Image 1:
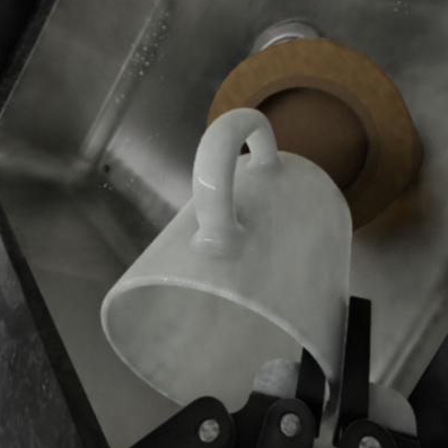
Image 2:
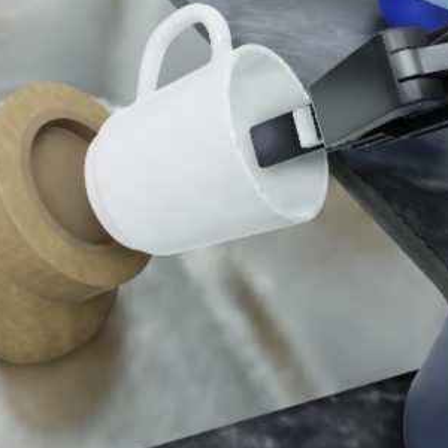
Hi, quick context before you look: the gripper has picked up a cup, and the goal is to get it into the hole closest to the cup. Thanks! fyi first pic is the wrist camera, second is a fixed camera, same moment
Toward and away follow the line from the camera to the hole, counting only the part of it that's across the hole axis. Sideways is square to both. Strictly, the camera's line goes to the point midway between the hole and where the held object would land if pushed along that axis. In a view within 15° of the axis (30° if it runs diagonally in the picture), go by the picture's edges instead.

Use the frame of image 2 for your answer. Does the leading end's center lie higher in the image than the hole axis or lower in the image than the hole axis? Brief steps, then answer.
Leading end at (130, 188), hole at (84, 180)
Gap along the axis ≈ 32.6 mm
Pushed straight in, it lands at (87, 211)
Its miss has a component of 28.3 px toward the bottom of the picture
Scale that way ≈ 1.83 px/mm
Offset = 28.3 / 1.83 = 15.5 mm
Answer: lower
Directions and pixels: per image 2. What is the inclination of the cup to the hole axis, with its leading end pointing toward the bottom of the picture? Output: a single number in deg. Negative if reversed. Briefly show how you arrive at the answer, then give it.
Leading end at (130, 188)
50 mm back along its center line: (207, 159)
If it were straight, that would be at (206, 148)
The difference has a component of 10.1 px toward the bottom of the picture
At about 2.15 px/mm, that's 10.1 / 2.15 = 4.7 mm
Its back end leans asin(4.7 / 50) = 5° that way, so its leading end points toward the top of the picture
Answer: -5
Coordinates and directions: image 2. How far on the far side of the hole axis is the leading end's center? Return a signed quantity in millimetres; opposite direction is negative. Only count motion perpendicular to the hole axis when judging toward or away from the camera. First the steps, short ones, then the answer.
Image 2: leading end at (130, 188), hole at (84, 180)
Image 1: leading end at (280, 204), hole at (301, 153)
Let g be the gap along the axis, d the offset away from image 2's camera, and s the offset downward in image 2
s ≈ 15.5 mm
In image 2 it looks 18.2 mm out along the axis: 0.76 g + 0.64 d - 0.02 s = 18.2
In image 1 it looks 29.4 mm out along the axis: 0.38 g - 0.54 d + 0.75 s = 29.4
Solving: g = 32.7 mm, d = -9.9 mm
Answer: -9.9
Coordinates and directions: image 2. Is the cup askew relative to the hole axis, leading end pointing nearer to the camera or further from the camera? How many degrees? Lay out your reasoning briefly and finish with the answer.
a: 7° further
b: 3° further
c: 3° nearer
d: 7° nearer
If it were straight, the cup would be seen about 53° from end-on
It's seen about 50° from end-on
Its back end leans 53 - 50 = 3° nearer to the camera, so its leading end points further from the camera
Answer: b
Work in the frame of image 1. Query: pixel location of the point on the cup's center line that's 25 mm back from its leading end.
(267, 235)
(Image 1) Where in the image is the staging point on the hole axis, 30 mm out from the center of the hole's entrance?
(292, 173)
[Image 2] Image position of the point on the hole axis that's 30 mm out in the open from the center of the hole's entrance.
(122, 158)
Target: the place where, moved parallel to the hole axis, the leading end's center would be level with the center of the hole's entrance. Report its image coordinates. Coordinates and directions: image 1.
(291, 179)
